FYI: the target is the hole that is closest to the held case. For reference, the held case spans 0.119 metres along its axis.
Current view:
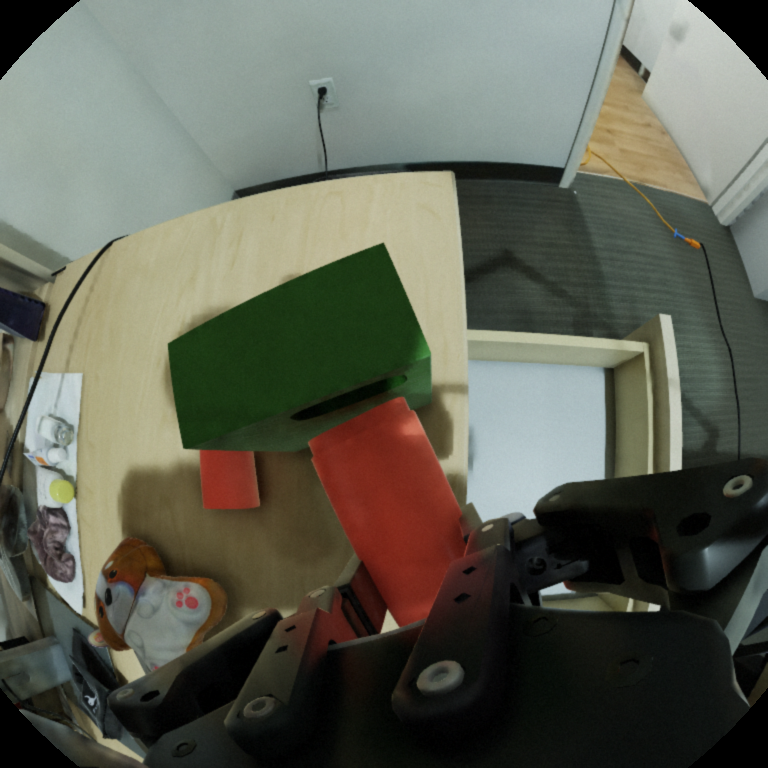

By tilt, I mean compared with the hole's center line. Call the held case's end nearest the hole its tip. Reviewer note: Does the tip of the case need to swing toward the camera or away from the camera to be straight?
The tip needs to swing 1.5° toward the camera.
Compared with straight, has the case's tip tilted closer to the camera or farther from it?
Farther from the camera.
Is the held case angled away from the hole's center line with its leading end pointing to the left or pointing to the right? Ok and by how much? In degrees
Left, 5.8°
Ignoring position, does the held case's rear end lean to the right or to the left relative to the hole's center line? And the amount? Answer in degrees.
Right, 5.8°
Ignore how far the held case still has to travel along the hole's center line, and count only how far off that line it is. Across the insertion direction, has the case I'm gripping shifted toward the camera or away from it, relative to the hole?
It has shifted away from the camera.
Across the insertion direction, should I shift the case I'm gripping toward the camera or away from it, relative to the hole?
I should shift it toward the camera.
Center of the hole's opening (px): (348, 399)
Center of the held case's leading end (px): (356, 421)
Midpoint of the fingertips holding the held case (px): (423, 550)
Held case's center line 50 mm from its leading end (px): (413, 541)
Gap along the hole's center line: 6.6 mm
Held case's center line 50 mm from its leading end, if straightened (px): (400, 545)
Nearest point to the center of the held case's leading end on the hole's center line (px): (354, 417)
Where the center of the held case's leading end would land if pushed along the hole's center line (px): (350, 404)
